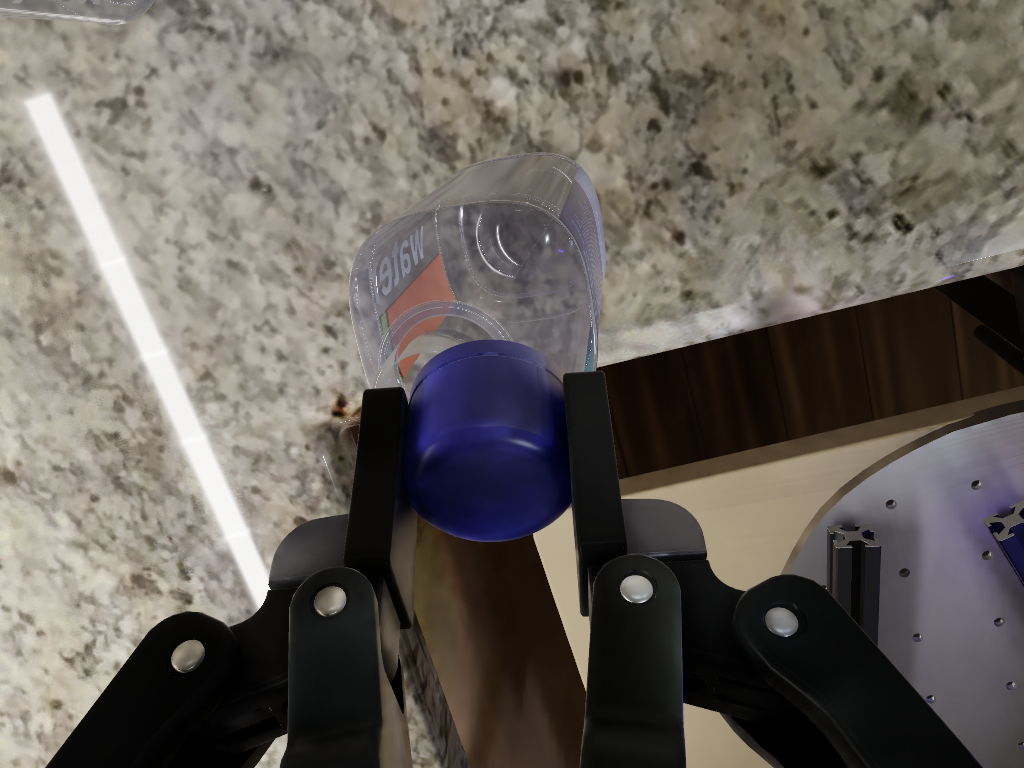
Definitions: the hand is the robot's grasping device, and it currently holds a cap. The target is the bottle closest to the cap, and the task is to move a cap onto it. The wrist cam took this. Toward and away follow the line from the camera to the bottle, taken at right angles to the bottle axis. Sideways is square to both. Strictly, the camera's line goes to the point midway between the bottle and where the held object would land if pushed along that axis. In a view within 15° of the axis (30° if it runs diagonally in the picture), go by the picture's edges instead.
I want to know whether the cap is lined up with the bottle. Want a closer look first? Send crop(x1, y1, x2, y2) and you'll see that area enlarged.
crop(280, 130, 700, 550)
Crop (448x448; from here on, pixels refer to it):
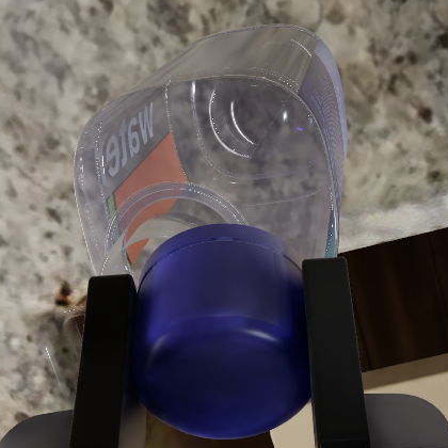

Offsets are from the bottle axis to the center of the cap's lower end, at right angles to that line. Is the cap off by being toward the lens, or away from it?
Toward the lens, 10.8 mm.

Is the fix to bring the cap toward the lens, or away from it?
Away from the lens, 10.8 mm.

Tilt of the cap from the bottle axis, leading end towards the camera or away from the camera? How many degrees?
towards, 15°

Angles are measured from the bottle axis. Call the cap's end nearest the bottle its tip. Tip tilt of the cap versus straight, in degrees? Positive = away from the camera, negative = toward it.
-15°

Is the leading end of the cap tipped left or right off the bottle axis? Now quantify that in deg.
left, 15°

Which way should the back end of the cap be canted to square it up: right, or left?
It should be canted left.

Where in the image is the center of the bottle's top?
(161,290)

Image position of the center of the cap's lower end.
(224,290)

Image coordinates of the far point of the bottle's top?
(137,342)

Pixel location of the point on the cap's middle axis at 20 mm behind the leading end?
(225,373)

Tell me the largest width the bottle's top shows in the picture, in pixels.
130 px

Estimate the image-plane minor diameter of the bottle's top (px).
115 px

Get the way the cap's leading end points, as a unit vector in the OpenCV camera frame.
[-0.02, -0.66, 0.75]

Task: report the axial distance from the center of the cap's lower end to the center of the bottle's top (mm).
11.1 mm

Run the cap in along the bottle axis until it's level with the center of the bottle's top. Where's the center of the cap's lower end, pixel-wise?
(233,267)

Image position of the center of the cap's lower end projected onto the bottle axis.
(148,313)

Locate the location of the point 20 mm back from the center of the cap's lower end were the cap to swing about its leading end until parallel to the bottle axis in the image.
(206,338)

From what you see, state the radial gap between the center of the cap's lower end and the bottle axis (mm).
15.2 mm
